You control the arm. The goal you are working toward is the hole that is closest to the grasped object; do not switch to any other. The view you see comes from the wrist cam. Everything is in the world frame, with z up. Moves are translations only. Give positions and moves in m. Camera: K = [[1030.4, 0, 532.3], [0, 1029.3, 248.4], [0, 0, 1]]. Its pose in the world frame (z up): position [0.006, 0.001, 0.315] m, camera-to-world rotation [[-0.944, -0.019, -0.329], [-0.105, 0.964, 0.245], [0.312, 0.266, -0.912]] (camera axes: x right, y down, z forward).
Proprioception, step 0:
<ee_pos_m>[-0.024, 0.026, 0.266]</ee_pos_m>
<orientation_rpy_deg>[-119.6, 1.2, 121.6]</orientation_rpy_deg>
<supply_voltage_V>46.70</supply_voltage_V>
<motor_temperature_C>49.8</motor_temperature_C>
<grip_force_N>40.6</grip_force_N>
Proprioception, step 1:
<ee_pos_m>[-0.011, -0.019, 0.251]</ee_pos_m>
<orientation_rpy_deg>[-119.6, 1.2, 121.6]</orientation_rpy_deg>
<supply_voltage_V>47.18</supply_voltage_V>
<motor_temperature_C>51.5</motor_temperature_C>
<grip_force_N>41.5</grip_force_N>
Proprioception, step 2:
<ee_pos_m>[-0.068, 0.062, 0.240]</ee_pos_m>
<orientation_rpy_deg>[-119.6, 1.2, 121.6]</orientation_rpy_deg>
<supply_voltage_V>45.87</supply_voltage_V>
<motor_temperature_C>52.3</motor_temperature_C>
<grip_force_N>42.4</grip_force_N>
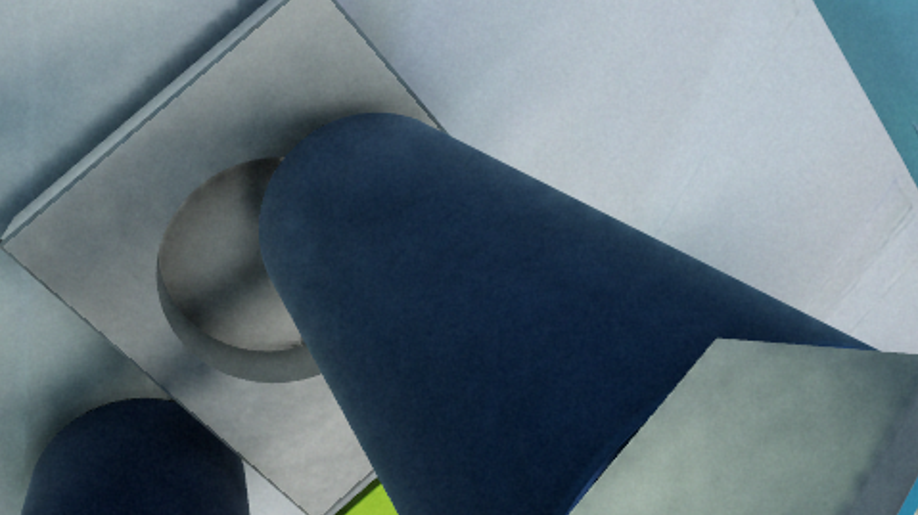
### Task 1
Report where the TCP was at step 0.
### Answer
[-0.024, 0.026, 0.266]
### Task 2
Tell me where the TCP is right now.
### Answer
[-0.068, 0.062, 0.240]
